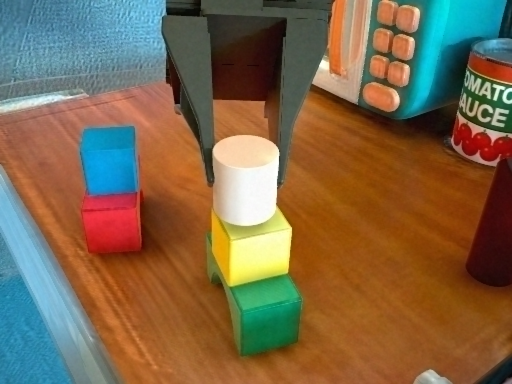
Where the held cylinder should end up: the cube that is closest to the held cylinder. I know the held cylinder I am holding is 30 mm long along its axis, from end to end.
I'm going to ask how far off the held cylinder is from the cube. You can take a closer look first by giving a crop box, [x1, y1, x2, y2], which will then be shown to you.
[180, 100, 330, 250]
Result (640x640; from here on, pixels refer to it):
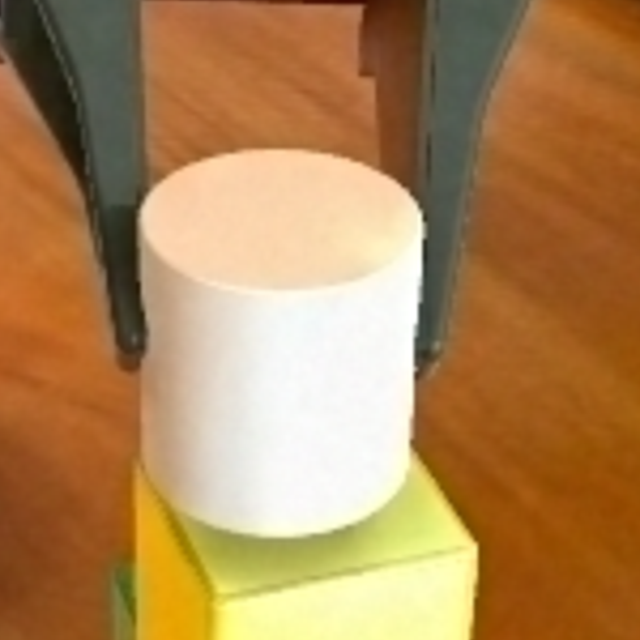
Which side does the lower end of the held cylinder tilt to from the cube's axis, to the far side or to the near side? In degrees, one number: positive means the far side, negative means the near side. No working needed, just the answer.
+1
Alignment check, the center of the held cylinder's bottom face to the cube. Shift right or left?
Right
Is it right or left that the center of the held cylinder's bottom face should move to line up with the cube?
Right
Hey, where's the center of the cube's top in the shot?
(304, 497)
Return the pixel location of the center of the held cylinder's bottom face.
(275, 456)
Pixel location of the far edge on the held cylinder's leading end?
(278, 381)
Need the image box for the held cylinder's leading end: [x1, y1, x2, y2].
[143, 381, 408, 538]
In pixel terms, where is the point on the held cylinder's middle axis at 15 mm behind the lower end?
(278, 340)
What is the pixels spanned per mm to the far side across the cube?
5.4
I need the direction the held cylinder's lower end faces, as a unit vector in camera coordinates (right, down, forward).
[-0.03, 0.82, 0.57]
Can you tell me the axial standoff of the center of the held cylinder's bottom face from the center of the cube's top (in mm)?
6
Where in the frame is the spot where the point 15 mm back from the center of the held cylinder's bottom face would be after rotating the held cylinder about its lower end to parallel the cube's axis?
(278, 338)
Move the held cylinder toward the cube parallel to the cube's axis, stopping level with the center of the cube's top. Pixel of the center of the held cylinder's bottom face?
(275, 500)
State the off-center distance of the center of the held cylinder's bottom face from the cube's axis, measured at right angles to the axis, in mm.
3
